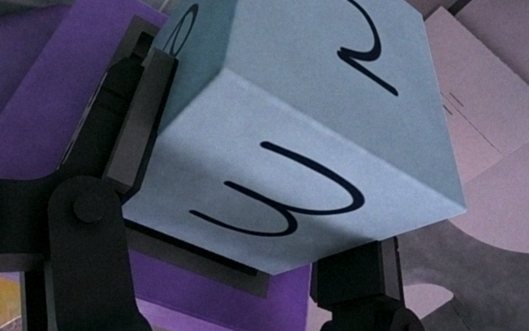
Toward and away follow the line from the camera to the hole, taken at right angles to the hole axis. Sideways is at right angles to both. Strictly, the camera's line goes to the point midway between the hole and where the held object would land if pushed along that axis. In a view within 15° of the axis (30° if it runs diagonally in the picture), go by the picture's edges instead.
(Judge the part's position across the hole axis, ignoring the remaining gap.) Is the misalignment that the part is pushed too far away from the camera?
Yes
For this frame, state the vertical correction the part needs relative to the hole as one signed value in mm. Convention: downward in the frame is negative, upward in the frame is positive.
+4.5 mm
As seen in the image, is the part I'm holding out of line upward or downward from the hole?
downward
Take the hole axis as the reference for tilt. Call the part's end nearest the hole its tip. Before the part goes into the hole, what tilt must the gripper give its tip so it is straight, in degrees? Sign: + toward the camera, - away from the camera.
-5°
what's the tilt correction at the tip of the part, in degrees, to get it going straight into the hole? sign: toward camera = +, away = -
-5°
